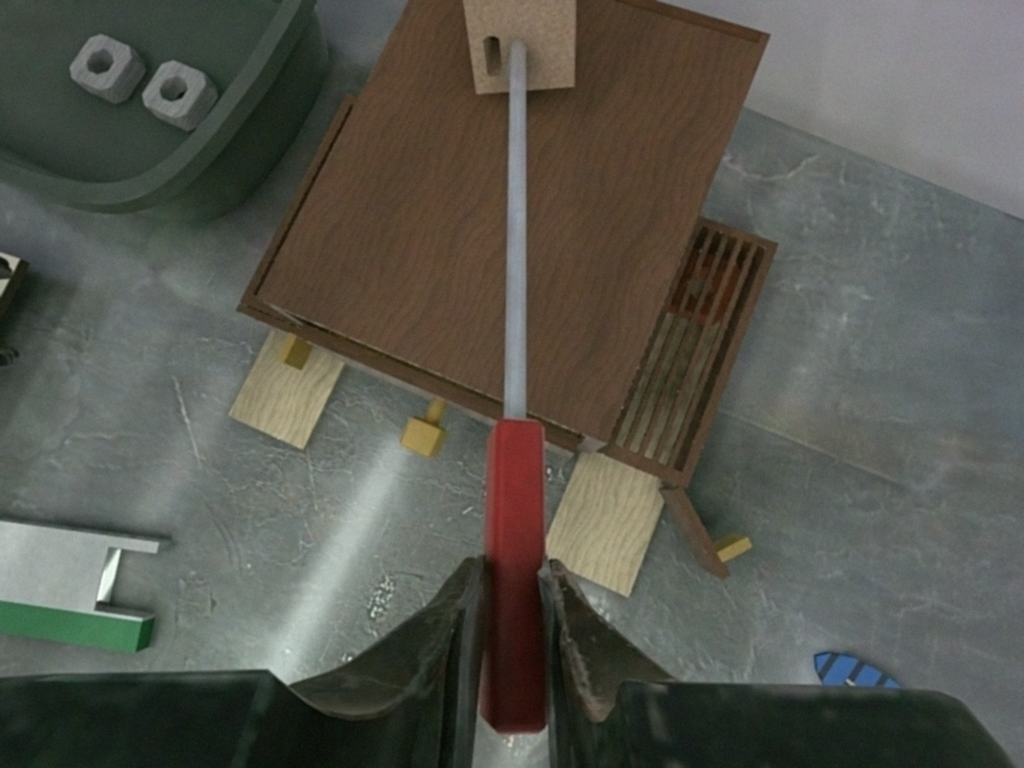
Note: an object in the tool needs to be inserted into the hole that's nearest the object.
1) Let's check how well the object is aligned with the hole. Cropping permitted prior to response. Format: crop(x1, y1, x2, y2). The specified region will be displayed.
crop(410, 0, 590, 180)
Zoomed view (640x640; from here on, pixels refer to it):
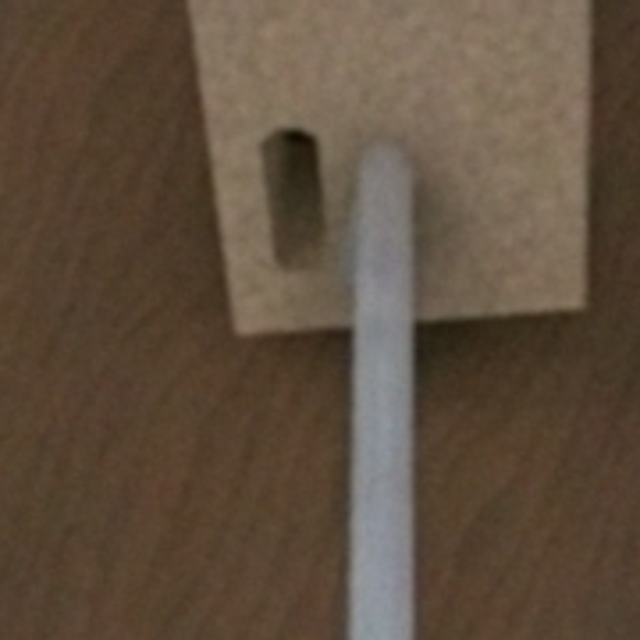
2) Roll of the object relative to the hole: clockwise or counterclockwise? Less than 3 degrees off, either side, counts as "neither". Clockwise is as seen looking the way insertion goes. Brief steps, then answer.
Across its leading end, its midline runs from (350, 203) to (399, 214)
Matched to the hole, that would run from (350, 210) to (400, 207)
So it's rolled about 17° clockwise
So: Clockwise
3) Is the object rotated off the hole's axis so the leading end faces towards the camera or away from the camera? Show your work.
If it were straight, the object would be seen about 28° from end-on
It's seen about 35° from end-on
Its tail end leans 35 - 28 = 7° away from the camera, so its leading end points towards the camera
So: Towards
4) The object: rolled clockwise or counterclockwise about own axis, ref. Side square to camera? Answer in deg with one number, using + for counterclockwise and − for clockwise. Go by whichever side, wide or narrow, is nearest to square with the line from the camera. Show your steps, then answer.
Across its leading end, its midline runs from (350, 203) to (399, 214)
Square to the camera, that would run from (350, 208) to (400, 209)
So it's rolled about 12° clockwise
So: -12
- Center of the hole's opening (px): (295, 202)
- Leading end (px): (375, 208)
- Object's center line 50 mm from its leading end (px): (371, 511)
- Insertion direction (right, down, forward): [0.00, -0.86, 0.51]
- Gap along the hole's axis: 2.9 mm
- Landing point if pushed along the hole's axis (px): (375, 195)
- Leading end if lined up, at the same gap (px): (295, 215)
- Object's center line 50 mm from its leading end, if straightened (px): (375, 467)
